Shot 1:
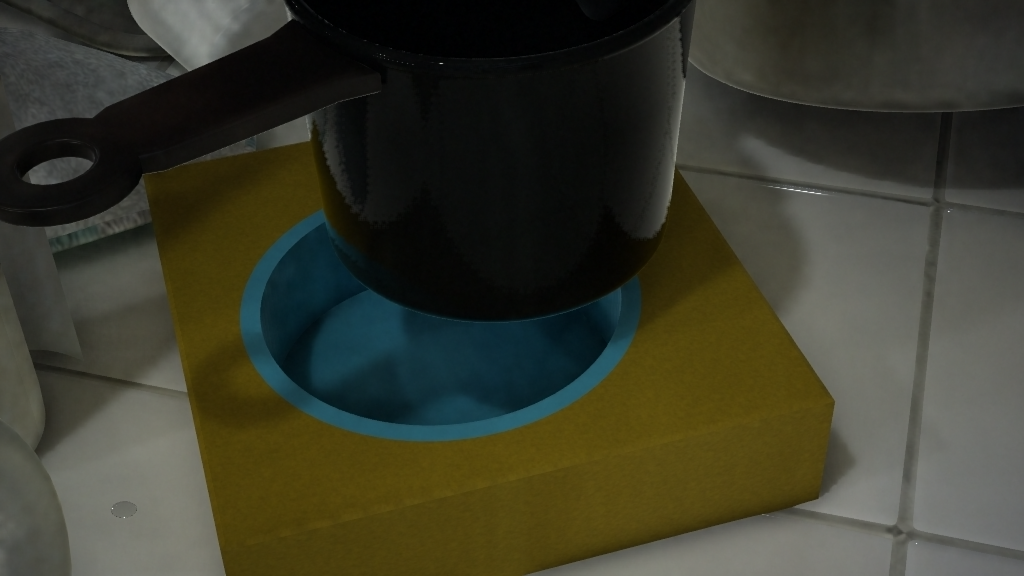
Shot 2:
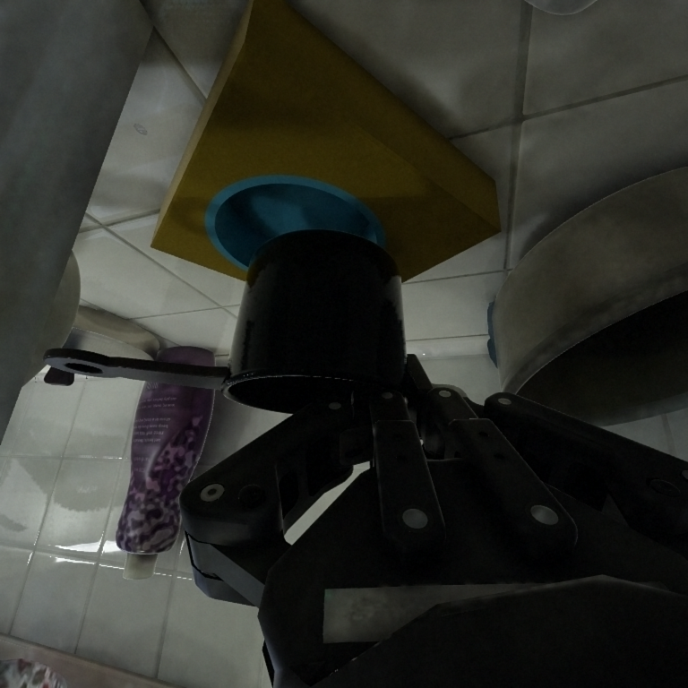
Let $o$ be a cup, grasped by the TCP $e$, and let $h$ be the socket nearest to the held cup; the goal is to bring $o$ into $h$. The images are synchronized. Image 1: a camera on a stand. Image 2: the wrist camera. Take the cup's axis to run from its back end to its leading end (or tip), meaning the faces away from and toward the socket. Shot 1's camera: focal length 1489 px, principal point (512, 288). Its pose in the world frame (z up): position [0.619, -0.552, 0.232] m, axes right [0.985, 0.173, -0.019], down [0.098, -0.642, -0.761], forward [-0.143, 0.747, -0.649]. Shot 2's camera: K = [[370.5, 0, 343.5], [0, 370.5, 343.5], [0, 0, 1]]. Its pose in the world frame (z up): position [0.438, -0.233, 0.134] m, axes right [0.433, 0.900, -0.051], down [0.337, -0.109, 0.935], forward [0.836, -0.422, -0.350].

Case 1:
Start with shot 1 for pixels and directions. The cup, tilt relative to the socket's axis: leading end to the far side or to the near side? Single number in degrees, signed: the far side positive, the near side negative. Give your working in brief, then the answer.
If it were straight, the cup would be seen about 52° from end-on
It's seen about 53° from end-on
Its back end leans 53 - 52 = 1° to the far side, so its leading end points to the near side
Answer: -1
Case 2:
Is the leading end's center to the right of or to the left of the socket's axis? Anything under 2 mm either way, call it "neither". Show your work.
Leading end at (498, 221), socket at (441, 296)
Gap along the axis ≈ 12.9 mm
Pushed straight in, it lands at (499, 268)
Its miss has a component of 59.5 px right
Scale that way ≈ 4.72 px/mm
Offset = 59.5 / 4.72 = 12.6 mm
Answer: right
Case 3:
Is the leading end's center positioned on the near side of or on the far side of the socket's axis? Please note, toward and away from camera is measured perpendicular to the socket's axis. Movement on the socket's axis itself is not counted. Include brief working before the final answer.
Shot 1: leading end at (498, 221), socket at (441, 296)
Shot 2: leading end at (326, 273), socket at (297, 243)
Let g be the gap along the axis, d the offset away from shot 1's camera, and s the offset to the right in shot 1
s ≈ 12.6 mm
In shot 1 it looks 14.9 mm out along the axis: 0.76 g + 0.65 d - 0.02 s = 14.9
In shot 2 it looks 11.7 mm out along the axis: 0.82 g - 0.43 d + 0.37 s = 11.7
Solving: g = 12.9 mm, d = 8.2 mm
Answer: far side
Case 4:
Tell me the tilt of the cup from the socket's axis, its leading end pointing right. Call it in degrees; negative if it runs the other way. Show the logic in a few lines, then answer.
Leading end at (498, 221)
50 mm back along its center line: (490, 7)
If it were straight, that would be at (491, 9)
The difference has a component of 1.3 px left
At about 5.35 px/mm, that's 1.3 / 5.35 = 0.2 mm
Its back end leans asin(0.2 / 50) = 0° that way
Answer: 0
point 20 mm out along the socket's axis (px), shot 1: (436, 221)
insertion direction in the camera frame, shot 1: [0.02, 0.76, 0.65]
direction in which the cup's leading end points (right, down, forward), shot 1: [0.02, 0.77, 0.64]
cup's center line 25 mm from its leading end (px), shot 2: (322, 321)
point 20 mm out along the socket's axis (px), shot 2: (293, 280)
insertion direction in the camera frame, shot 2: [0.05, -0.94, 0.35]
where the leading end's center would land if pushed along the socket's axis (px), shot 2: (327, 250)
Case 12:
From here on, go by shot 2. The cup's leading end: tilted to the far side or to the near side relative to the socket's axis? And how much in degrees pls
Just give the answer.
1° to the far side
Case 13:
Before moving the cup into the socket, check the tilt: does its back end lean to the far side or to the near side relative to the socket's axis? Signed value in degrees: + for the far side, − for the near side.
-1
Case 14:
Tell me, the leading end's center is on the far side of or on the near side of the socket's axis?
far side
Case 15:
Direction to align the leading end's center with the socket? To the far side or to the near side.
near side
